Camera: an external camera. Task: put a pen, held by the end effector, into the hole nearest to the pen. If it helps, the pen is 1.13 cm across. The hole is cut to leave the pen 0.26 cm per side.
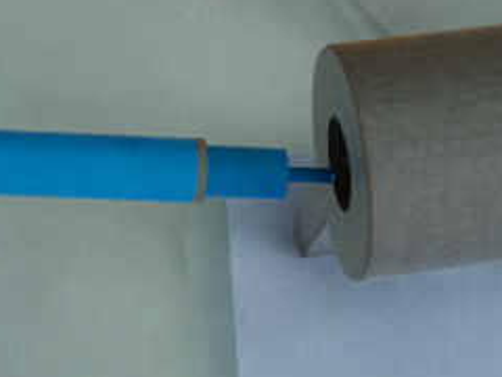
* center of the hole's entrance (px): (339, 163)
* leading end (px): (335, 176)
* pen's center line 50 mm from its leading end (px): (44, 164)
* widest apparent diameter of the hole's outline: 98 px
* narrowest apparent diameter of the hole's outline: 20 px
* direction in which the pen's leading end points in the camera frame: [0.99, 0.04, 0.16]
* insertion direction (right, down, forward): [0.98, -0.12, 0.14]

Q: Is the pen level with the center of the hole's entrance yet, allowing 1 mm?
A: yes
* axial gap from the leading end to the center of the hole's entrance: 0.8 mm
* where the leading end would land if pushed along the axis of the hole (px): (340, 175)

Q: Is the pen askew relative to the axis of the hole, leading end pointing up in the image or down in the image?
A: down

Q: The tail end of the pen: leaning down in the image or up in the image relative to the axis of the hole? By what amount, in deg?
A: up, 9 degrees

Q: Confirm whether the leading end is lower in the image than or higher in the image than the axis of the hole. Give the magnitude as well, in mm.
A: lower, 2.1 mm

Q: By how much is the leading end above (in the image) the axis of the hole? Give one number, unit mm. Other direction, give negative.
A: -2.1

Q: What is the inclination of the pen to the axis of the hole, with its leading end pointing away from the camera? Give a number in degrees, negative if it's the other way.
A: 1
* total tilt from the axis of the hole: 9 degrees
